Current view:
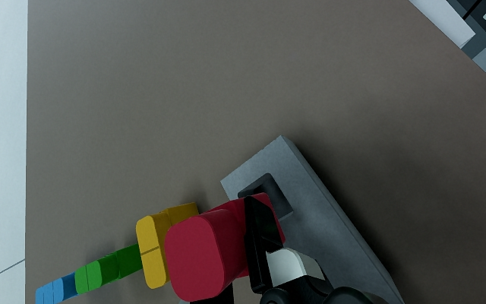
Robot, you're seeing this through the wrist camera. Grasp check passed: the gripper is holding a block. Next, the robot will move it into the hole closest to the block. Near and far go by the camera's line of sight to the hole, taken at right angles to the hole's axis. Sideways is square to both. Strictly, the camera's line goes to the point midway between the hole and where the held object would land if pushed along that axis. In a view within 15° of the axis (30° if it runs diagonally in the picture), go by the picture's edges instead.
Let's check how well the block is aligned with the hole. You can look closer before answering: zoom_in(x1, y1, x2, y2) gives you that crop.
zoom_in(140, 94, 350, 304)
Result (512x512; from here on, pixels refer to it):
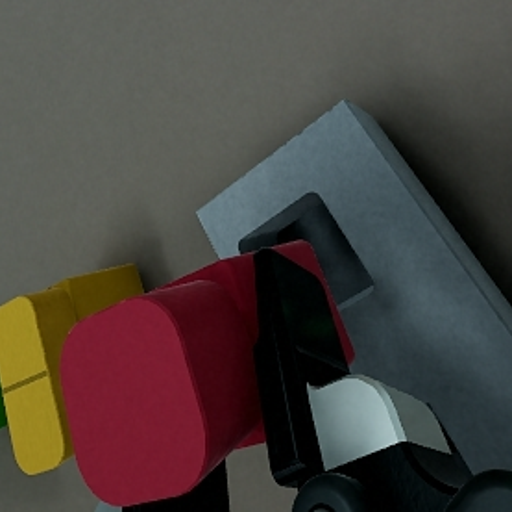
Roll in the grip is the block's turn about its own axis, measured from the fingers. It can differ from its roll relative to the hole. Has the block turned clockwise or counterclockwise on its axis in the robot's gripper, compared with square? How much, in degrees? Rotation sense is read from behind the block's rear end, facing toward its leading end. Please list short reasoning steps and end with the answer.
Across its leading end, its midline runs from (259, 257) to (303, 378)
Square in the fingers, that would run from (253, 260) to (310, 375)
So it's rolled about 8° clockwise
Answer: clockwise, 8°
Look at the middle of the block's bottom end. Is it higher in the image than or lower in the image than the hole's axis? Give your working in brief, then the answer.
Leading end at (280, 315), hole at (300, 264)
Gap along the axis ≈ 19.4 mm
Pushed straight in, it lands at (307, 299)
Its miss has a component of 33.9 px down in the image
Scale that way ≈ 3.55 px/mm
Offset = 33.9 / 3.55 = 9.5 mm
Answer: lower
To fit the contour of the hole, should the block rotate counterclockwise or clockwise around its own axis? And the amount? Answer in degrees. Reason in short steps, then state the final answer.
Across its leading end, its midline runs from (259, 257) to (303, 378)
Matched to the hole, that would run from (252, 261) to (311, 375)
So it's rolled about 9° clockwise
Answer: counterclockwise, 9°
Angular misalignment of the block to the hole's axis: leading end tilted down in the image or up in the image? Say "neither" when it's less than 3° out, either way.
neither
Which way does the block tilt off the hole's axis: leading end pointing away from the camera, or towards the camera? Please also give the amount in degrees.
0°
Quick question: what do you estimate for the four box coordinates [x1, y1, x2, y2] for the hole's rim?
[234, 187, 378, 341]
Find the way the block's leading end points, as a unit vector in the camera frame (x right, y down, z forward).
[0.47, 0.12, 0.87]
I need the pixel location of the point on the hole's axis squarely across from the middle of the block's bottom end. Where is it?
(273, 275)
